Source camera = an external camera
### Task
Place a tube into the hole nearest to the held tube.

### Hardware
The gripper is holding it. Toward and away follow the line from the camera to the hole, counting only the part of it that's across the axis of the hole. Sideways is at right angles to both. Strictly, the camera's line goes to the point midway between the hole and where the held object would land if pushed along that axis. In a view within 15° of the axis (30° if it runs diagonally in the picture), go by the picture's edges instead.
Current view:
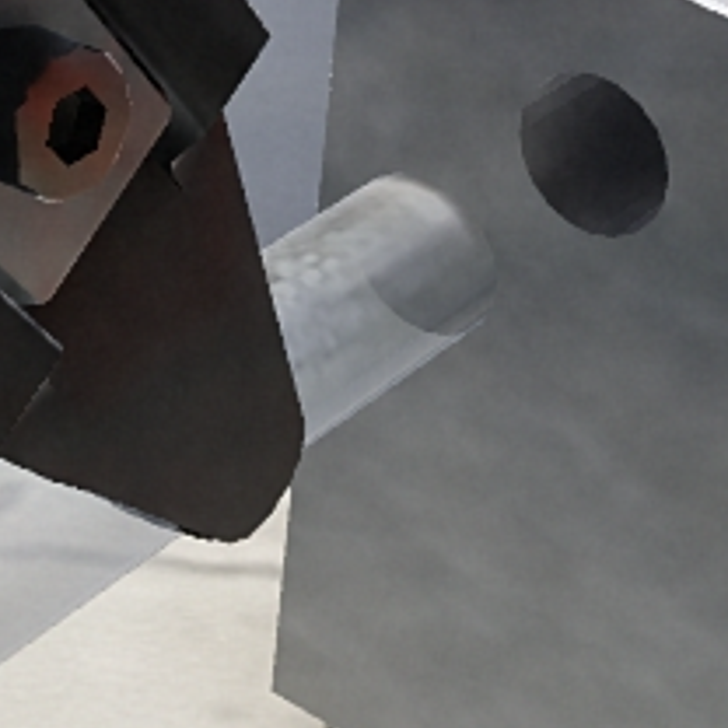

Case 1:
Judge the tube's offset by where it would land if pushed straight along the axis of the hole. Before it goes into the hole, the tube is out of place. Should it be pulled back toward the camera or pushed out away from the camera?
Pulled back
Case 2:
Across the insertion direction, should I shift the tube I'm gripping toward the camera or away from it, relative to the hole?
I should shift it toward the camera.
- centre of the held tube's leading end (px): [423, 255]
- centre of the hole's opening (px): [593, 155]
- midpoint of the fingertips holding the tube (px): [207, 472]
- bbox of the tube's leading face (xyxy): [351, 173, 496, 335]
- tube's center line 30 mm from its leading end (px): [71, 490]
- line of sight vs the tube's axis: 45°
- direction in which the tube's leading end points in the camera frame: [0.47, -0.47, 0.75]
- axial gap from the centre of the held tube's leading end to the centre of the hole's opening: 15.1 mm
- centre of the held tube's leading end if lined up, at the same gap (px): [457, 246]
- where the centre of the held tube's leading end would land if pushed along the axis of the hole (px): [559, 165]
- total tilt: 0°
